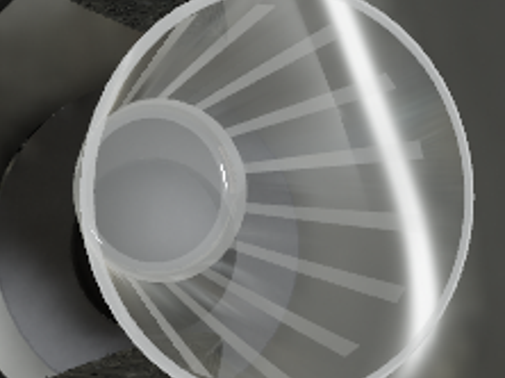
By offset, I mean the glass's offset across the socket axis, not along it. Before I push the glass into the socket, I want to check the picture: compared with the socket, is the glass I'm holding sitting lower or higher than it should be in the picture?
higher
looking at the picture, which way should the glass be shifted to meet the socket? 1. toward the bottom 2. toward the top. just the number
1
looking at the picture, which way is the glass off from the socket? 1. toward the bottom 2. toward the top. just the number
2
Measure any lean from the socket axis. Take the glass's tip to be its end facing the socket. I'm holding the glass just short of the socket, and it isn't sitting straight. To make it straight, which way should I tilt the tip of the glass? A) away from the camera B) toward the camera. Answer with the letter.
B
